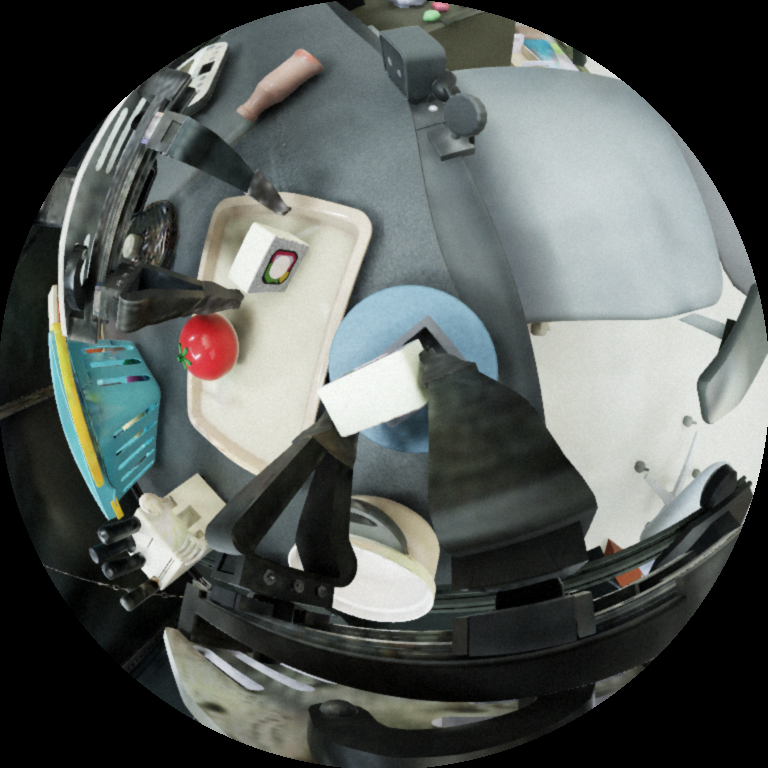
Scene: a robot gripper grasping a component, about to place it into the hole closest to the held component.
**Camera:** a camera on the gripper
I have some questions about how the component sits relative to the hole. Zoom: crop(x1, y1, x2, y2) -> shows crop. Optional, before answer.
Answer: crop(290, 270, 490, 470)
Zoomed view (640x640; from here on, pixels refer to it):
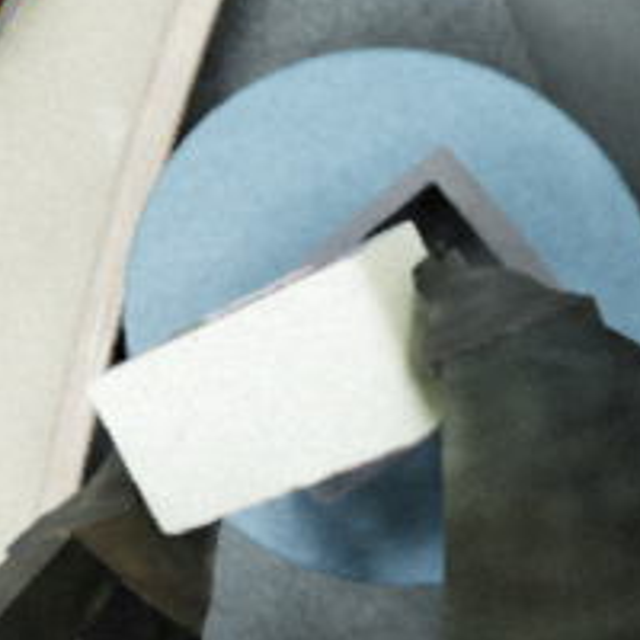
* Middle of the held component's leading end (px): (331, 335)
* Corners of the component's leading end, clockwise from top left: (200, 318), (410, 217), (475, 354), (262, 441)
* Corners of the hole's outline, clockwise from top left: (223, 353), (429, 175), (548, 320), (333, 482)
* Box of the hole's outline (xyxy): [223, 175, 548, 482]
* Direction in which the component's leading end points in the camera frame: [0.30, -0.27, 0.91]
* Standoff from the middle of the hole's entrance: 6.4 mm
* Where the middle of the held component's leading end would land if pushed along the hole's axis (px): (341, 325)
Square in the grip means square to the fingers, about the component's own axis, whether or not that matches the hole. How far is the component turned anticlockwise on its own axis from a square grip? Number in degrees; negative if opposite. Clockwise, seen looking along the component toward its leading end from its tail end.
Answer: -0.9
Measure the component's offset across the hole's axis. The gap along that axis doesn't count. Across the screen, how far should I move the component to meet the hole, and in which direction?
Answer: 5.9 mm to the right
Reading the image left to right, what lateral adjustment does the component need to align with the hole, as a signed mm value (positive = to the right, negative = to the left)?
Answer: +5.9 mm
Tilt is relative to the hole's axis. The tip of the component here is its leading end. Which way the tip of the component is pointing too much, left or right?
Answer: It points too much to the right.
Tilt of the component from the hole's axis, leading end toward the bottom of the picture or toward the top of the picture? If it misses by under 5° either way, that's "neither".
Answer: neither
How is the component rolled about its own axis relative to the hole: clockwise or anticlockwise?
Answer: Clockwise
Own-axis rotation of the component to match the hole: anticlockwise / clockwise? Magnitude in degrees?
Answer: Anticlockwise, 14.6°
